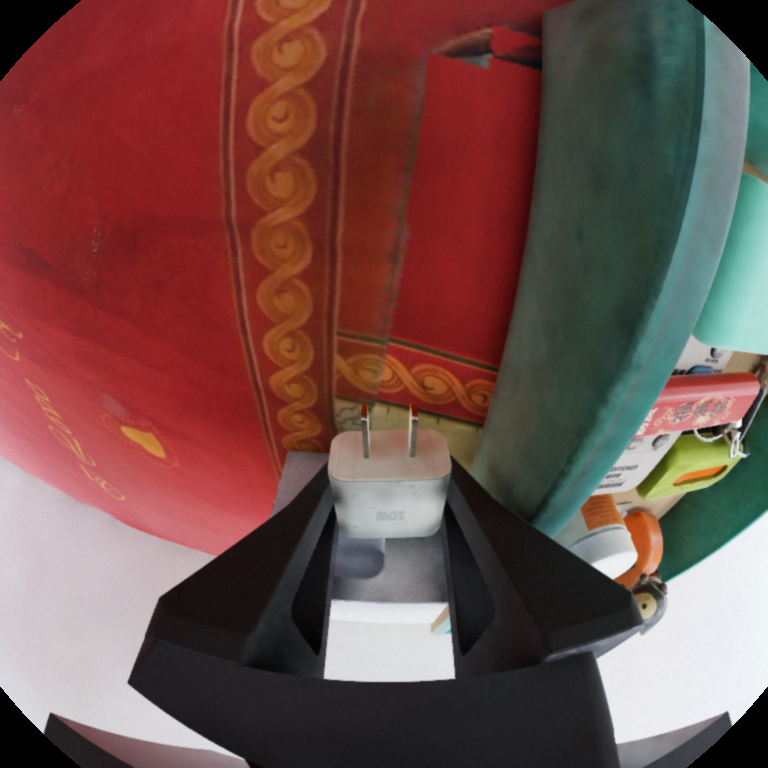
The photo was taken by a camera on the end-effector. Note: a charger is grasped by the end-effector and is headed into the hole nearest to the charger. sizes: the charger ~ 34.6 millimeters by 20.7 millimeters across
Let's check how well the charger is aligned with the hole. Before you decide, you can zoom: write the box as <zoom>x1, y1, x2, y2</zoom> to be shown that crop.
<zoom>250, 290, 590, 630</zoom>
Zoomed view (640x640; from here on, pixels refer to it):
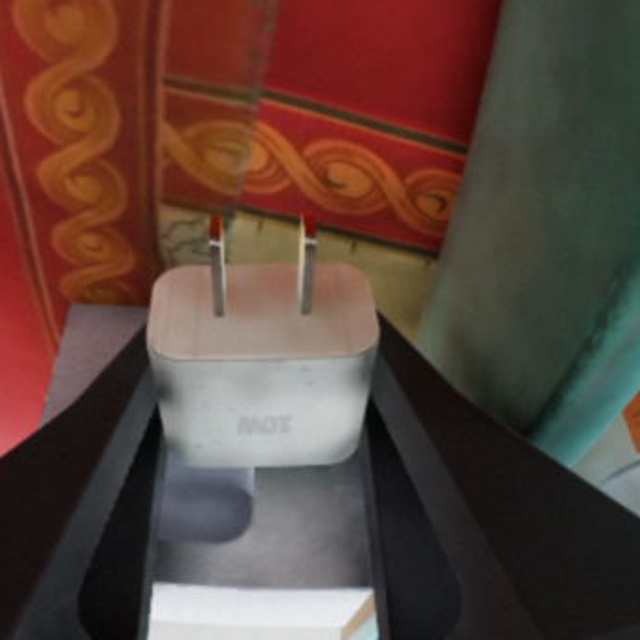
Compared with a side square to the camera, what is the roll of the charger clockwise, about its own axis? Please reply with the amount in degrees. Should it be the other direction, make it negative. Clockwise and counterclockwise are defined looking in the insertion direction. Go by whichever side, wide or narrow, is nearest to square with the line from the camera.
-1.6
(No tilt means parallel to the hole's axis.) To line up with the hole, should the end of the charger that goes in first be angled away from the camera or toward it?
away
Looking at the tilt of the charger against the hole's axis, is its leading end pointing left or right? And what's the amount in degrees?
Left, 2.4°
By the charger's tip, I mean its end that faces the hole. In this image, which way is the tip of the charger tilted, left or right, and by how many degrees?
Left, 2.4 degrees
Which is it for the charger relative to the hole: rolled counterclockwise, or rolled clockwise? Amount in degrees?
Counterclockwise, 3.4°
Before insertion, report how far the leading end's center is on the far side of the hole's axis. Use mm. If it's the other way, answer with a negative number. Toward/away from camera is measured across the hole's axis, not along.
6.6
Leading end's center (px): [262, 422]
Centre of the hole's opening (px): [157, 484]
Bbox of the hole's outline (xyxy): [62, 429, 254, 543]
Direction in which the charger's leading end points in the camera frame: [0.01, 0.84, 0.54]
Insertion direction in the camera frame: [0.02, 0.75, 0.66]
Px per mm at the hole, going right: 5.4
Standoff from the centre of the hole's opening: 5.4 mm
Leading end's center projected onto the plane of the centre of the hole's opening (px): [262, 434]
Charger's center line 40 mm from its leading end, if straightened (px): [259, 290]
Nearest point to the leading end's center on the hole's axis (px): [152, 474]
